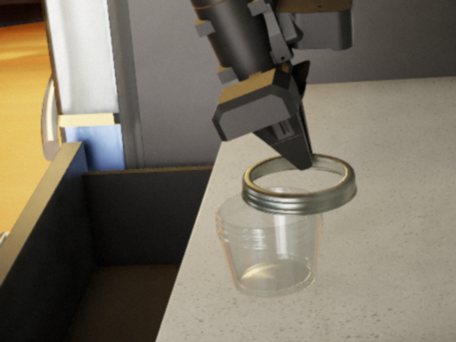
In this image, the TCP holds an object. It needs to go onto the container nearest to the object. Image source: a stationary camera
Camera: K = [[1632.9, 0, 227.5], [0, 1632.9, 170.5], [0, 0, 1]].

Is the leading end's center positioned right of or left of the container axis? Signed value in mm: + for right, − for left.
25.4
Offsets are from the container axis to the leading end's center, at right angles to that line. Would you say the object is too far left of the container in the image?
No
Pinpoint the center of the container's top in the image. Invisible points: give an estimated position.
(267, 206)
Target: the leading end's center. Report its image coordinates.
(299, 191)
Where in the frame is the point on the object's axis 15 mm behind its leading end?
(298, 174)
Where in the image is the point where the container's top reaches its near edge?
(269, 228)
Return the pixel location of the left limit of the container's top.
(215, 212)
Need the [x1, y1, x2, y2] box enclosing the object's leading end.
[241, 168, 357, 216]
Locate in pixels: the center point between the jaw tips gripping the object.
(306, 165)
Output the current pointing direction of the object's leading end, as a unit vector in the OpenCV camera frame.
[0.07, 0.92, 0.39]
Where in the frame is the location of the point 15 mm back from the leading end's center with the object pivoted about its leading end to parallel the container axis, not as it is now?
(297, 174)
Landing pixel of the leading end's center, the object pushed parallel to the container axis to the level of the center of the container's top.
(300, 204)
